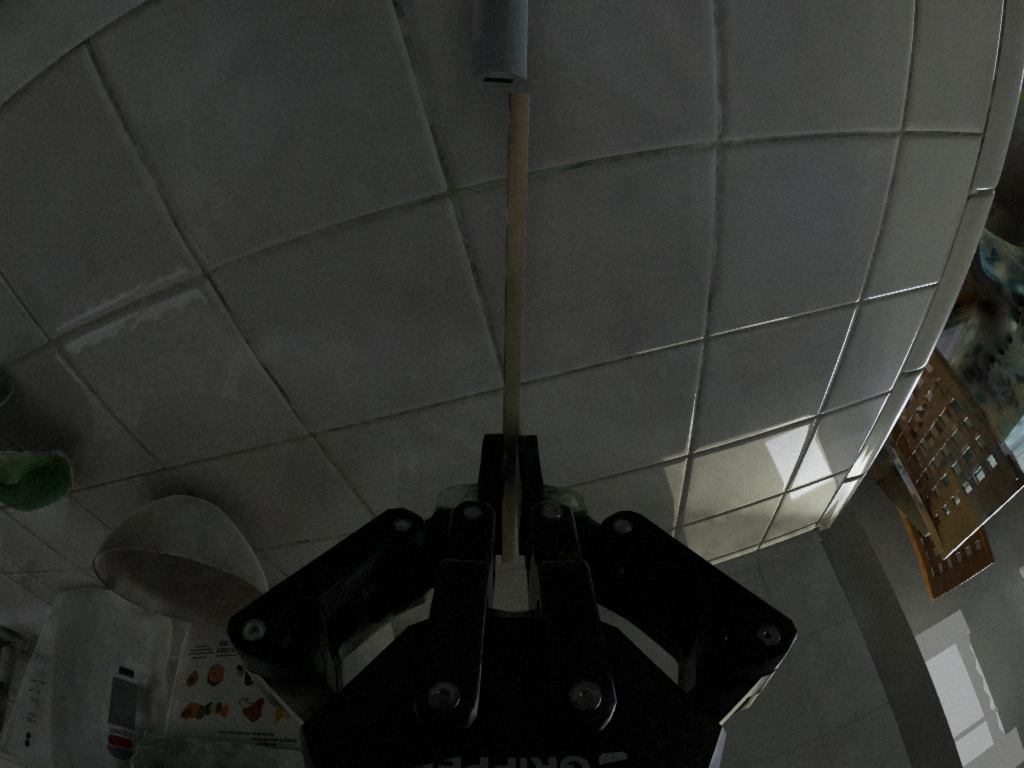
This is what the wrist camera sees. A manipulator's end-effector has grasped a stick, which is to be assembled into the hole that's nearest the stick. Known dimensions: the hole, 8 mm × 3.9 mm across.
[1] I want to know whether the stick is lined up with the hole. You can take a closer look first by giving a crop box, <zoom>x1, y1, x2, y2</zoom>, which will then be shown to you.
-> <zoom>460, 50, 600, 190</zoom>
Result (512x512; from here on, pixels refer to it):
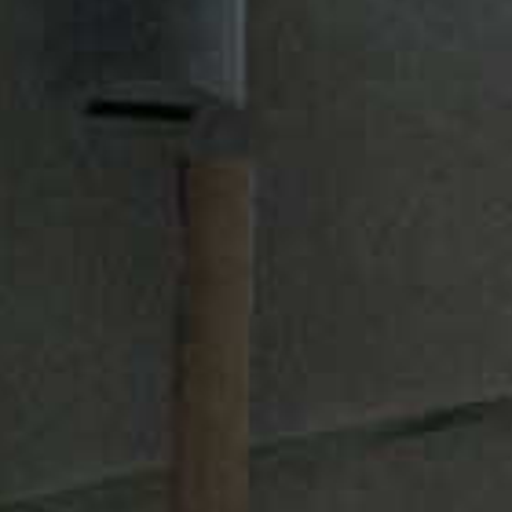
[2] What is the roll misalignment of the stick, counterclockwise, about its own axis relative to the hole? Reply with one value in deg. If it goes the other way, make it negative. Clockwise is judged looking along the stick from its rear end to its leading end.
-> -6
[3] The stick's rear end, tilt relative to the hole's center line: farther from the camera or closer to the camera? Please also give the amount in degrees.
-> Farther, 12°
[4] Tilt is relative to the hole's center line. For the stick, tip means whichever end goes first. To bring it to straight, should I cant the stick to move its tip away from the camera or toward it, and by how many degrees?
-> Tip away from the camera, 12°
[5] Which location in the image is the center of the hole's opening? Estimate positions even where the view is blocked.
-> (140, 110)
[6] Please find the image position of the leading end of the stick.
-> (216, 156)
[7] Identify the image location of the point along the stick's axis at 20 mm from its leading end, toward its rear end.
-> (210, 418)
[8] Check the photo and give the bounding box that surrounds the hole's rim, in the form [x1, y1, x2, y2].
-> [83, 99, 199, 121]
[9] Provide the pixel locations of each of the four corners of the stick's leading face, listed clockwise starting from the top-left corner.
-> (177, 155), (183, 154), (255, 157), (249, 158)
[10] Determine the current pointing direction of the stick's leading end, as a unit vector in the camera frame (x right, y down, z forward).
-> [0.02, -0.88, -0.47]
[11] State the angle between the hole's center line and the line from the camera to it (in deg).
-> 72°
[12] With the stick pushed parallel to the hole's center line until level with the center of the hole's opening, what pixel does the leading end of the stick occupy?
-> (217, 109)
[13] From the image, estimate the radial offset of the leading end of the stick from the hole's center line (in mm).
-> 5.7 mm
